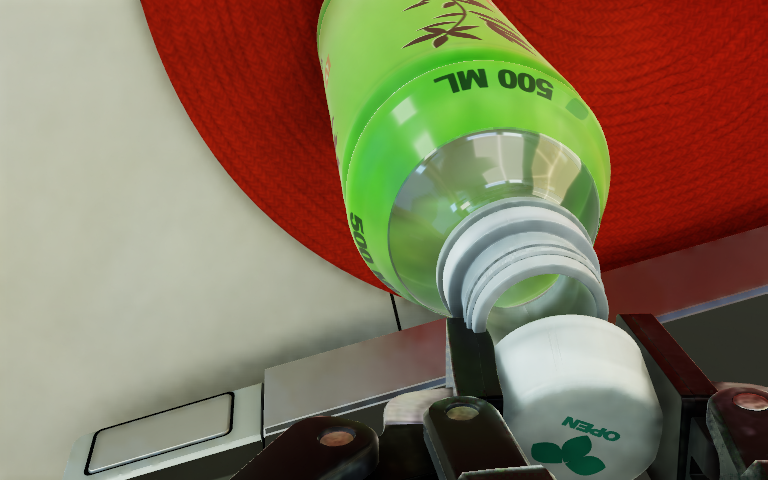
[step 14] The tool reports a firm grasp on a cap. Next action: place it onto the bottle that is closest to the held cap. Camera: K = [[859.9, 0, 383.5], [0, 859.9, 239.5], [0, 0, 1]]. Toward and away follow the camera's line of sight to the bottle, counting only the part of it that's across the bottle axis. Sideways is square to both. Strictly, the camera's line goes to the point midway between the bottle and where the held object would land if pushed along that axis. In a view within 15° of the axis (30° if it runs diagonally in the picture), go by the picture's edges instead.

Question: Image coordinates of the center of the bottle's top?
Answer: (542, 323)
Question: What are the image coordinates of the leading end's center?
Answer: (560, 373)
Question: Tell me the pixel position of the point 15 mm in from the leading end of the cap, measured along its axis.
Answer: (575, 435)
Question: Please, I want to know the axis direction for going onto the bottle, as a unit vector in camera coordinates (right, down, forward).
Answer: [-0.11, -0.48, 0.87]
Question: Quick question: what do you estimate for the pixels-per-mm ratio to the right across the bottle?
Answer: 5.5
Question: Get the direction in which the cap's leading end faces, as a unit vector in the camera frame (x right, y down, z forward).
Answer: [0.00, -0.58, 0.82]
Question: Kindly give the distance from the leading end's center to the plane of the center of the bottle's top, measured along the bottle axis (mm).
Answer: 5.1 mm
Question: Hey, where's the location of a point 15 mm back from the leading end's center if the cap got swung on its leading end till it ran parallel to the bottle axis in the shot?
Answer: (586, 428)
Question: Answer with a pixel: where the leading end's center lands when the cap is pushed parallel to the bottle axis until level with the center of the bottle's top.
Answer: (552, 357)
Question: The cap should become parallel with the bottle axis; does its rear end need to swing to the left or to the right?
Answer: Right
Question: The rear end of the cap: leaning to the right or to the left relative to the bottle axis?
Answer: Left
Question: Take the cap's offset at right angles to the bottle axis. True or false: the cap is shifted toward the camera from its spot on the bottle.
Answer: False
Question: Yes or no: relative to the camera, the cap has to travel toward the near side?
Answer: Yes
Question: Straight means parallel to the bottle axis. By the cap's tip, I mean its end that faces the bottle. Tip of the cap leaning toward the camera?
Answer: Yes
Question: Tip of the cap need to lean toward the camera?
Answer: No
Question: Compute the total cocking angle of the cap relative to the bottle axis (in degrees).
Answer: 9°
